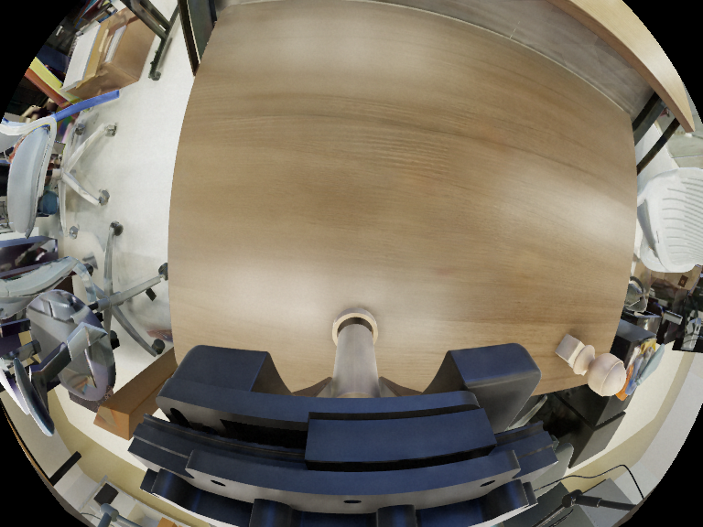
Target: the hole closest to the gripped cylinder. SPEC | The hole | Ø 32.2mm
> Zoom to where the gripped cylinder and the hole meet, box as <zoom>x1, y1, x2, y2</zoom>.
<zoom>310, 300, 430, 420</zoom>
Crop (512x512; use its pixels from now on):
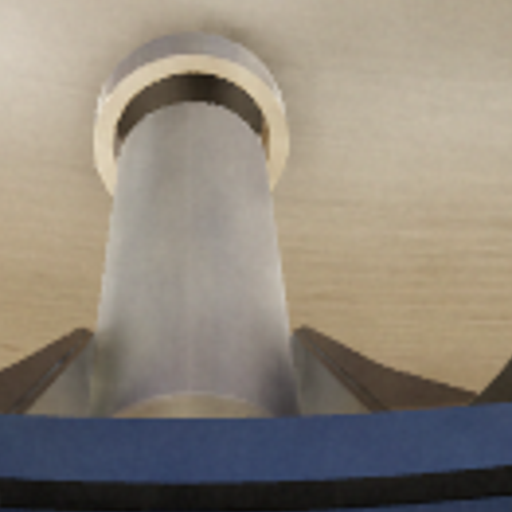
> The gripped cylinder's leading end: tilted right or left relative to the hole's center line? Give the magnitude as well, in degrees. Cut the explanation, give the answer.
1 degree right
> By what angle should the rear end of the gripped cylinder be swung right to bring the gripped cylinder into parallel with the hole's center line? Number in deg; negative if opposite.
+1
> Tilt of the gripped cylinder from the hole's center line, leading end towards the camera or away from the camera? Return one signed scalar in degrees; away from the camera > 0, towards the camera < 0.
-2
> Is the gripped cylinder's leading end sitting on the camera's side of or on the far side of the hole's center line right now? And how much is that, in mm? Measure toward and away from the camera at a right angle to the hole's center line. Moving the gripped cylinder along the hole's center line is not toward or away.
0.1 mm to the far side
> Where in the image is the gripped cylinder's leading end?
[192, 167]
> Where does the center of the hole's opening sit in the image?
[191, 145]
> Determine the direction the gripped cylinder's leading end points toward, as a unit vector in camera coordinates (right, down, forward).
[0.01, -0.19, 0.98]
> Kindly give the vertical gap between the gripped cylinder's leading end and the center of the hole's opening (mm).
10.4
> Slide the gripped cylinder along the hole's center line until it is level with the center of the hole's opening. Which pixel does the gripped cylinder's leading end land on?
[190, 146]
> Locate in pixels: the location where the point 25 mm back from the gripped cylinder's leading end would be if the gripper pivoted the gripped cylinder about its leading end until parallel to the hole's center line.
[196, 226]
